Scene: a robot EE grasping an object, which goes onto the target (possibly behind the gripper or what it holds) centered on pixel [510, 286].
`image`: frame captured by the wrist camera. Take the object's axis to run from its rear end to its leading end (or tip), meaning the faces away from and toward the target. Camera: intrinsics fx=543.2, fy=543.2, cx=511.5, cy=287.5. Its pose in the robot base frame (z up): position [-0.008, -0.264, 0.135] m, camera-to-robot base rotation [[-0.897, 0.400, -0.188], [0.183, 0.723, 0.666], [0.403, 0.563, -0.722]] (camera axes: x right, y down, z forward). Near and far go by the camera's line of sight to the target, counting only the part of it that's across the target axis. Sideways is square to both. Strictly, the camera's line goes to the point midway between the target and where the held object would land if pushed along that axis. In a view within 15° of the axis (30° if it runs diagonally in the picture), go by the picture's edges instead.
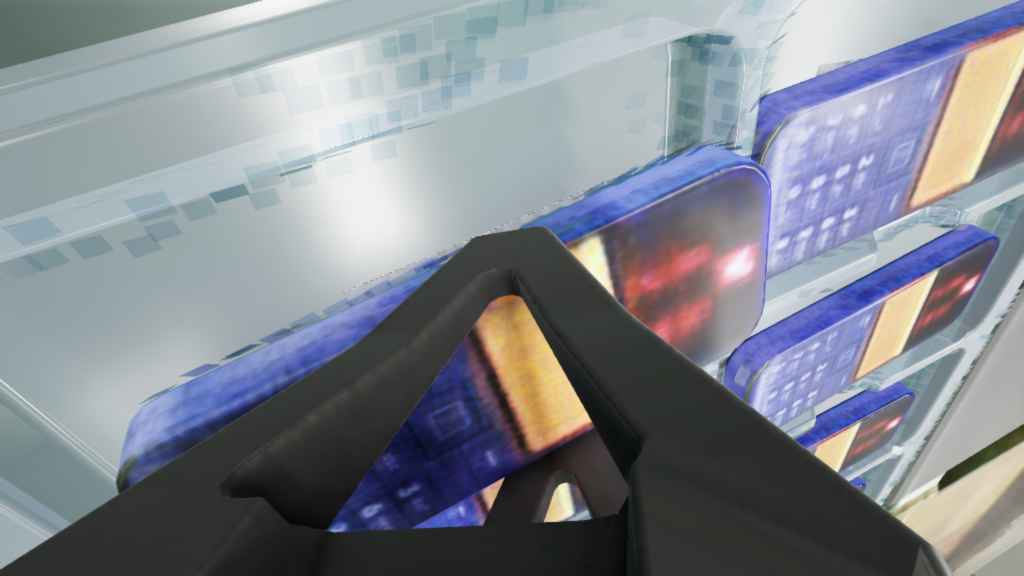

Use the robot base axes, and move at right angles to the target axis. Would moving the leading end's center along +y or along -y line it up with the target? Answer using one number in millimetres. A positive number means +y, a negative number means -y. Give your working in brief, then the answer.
Move right ≈ 4.5 mm, along [-0.97, -0.25, 0.00]
Move farther from the camera ≈ 5.7 mm, along [-0.25, 0.97, 0.00]
y: 4.5 × -0.25 + 5.7 × 0.97 = 4.4 mm
Answer: 4.4

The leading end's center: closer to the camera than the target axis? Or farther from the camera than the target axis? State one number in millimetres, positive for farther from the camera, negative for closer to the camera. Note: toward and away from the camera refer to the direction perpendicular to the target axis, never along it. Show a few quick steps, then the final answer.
Leading end at (514, 325), target at (510, 286)
Gap along the axis ≈ 17.1 mm
Pushed straight on, it lands at (485, 282)
Its miss has a component of 16.9 px closer to the camera
Scale that way ≈ 2.98 px/mm
Offset = 16.9 / 2.98 = 5.7 mm
Answer: -5.7

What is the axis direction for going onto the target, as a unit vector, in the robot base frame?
[0.00, 0.00, -1.00]

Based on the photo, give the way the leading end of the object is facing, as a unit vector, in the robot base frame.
[0.01, 0.08, -1.00]

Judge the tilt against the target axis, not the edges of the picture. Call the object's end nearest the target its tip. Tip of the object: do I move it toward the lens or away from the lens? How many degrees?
Toward the lens, 4°

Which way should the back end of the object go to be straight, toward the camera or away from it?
Away from the camera, by 4°.

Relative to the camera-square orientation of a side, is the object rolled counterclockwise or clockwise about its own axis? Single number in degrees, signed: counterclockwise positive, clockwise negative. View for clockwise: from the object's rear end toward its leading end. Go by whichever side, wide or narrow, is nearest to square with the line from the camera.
-13

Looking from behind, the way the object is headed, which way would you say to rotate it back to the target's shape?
Clockwise.

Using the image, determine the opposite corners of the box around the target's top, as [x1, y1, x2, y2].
[341, 169, 637, 394]

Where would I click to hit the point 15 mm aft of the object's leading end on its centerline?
(544, 367)

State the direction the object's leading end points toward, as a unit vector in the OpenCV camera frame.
[-0.40, -0.50, 0.77]

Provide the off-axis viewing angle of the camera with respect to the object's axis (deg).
43°
